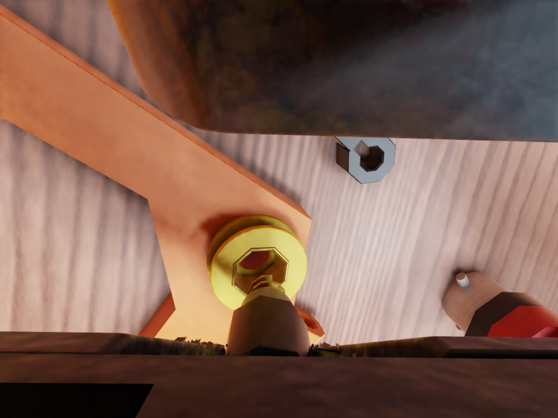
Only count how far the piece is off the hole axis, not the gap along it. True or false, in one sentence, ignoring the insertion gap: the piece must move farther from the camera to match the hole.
False, it must not move farther from the camera.
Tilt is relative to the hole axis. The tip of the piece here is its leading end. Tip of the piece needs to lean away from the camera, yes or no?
No
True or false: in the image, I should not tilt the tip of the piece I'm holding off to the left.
False
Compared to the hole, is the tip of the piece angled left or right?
Right.
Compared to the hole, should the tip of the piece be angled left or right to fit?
Left.
